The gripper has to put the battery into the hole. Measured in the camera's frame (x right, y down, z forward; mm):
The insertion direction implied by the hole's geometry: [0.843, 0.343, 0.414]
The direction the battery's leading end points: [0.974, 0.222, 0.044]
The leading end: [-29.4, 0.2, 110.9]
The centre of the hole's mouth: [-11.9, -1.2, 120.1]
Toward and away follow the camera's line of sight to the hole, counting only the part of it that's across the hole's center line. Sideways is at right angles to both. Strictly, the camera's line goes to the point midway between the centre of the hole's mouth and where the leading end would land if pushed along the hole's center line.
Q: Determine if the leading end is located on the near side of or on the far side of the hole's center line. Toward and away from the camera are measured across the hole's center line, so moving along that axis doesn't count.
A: Near side
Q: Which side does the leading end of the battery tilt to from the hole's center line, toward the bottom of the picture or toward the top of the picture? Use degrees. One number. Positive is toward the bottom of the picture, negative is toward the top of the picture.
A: -8
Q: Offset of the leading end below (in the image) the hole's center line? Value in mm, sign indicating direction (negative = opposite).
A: 8.0
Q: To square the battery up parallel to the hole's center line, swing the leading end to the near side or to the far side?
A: Far side
